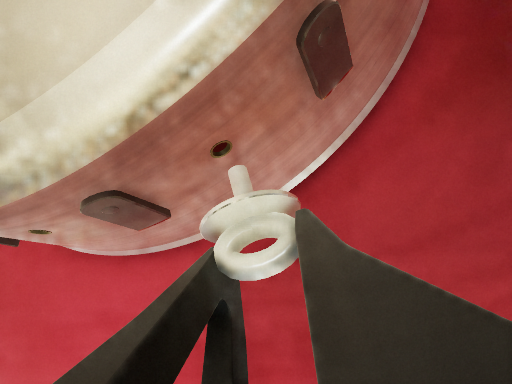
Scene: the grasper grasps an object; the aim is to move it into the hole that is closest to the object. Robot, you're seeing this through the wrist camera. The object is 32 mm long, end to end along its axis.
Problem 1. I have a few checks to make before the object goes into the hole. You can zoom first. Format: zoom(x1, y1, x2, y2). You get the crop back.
zoom(140, 70, 370, 300)
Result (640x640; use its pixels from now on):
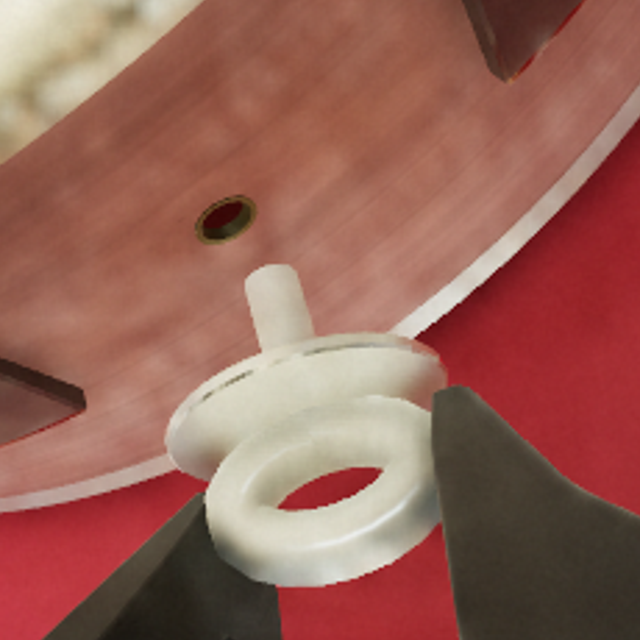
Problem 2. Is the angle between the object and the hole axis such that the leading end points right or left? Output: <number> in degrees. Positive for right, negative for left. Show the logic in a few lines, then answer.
Leading end at (270, 280)
30 mm back along its center line: (349, 558)
If it were straight, that would be at (417, 533)
The difference has a component of 70.3 px left
At about 11.37 px/mm, that's 70.3 / 11.37 = 6.2 mm
Its rear end leans asin(6.2 / 30) = 12° that way, so its leading end points right
Final answer: 12
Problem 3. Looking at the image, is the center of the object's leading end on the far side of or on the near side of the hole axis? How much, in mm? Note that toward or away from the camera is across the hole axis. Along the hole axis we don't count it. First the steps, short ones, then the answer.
Leading end at (270, 280), hole at (227, 222)
Gap along the axis ≈ 14.5 mm
Pushed straight in, it lands at (213, 181)
Its miss has a component of 42.1 px to the near side
Scale that way ≈ 5.26 px/mm
Offset = 42.1 / 5.26 = 8.0 mm
Final answer: near side, 8.0 mm
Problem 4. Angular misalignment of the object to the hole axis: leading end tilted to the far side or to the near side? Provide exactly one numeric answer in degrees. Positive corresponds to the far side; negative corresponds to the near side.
4
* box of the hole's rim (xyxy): [202, 203, 251, 240]
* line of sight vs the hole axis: 55 deg
